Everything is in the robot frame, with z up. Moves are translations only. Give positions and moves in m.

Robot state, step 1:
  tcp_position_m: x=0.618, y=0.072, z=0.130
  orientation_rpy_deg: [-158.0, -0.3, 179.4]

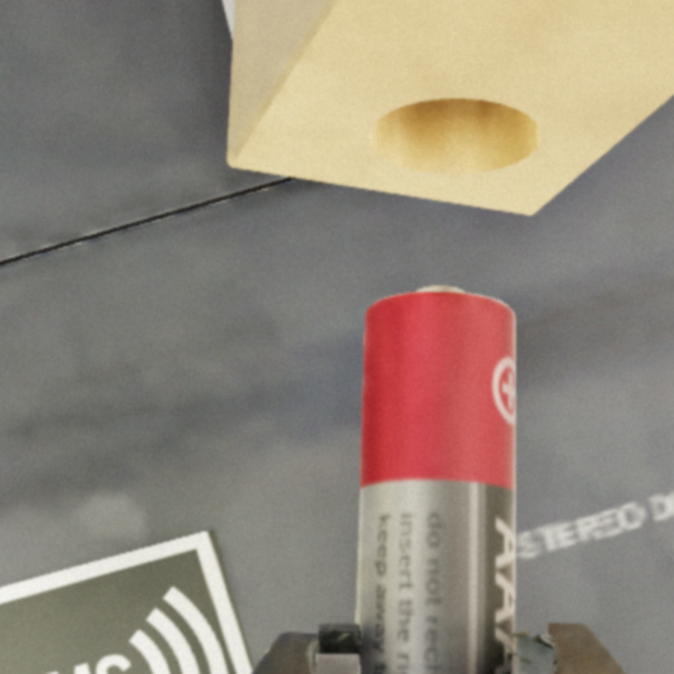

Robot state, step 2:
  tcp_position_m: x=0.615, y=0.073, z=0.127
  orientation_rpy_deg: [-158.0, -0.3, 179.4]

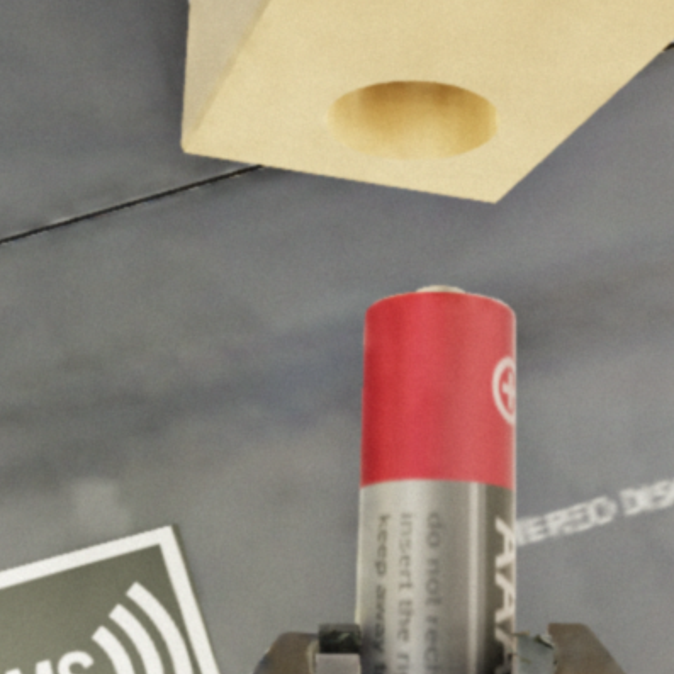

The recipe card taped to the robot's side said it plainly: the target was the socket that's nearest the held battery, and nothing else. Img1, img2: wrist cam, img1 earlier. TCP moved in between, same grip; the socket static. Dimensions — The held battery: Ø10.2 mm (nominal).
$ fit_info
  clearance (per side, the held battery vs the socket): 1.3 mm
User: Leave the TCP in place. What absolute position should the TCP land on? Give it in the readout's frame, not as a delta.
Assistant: x=0.615, y=0.073, z=0.127
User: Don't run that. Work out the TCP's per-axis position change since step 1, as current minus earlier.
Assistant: x=-0.003, y=0.001, z=-0.003
